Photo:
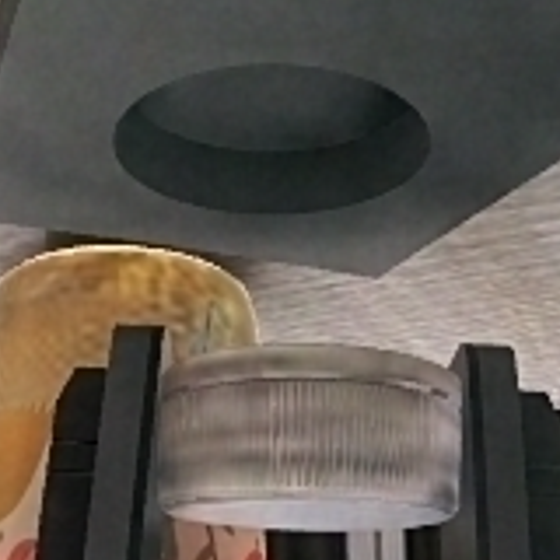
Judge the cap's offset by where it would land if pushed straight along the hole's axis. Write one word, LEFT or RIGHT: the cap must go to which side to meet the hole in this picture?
LEFT
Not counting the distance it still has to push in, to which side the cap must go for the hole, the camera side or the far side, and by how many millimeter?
To the camera side, 13.9 mm.
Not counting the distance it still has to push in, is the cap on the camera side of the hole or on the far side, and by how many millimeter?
On the far side, 13.9 mm.
